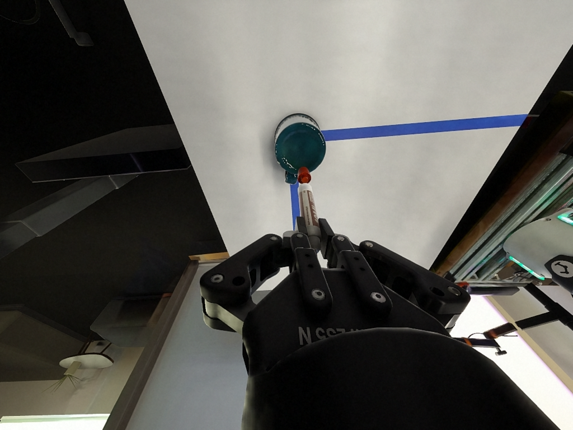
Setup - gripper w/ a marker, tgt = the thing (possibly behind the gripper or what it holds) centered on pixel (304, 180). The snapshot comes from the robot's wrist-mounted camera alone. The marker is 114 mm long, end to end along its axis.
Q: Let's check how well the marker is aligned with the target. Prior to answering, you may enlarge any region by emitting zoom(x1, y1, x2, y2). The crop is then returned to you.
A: zoom(260, 130, 360, 230)
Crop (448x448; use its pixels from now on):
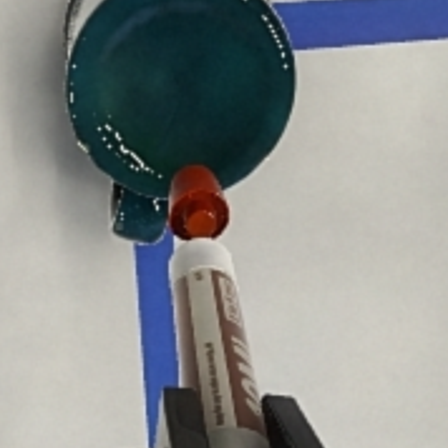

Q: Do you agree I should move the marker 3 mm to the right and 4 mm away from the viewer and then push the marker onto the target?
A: No. That move goes the wrong way. Move the marker 3 mm to the right and 4 mm toward the viewer. Then slide it straight on.
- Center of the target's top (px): (201, 225)
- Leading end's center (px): (200, 265)
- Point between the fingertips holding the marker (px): (221, 433)
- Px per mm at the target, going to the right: 3.4
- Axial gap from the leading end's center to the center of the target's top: 16 mm
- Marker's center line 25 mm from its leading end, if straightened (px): (209, 311)
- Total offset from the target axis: 5 mm
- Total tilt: 1°
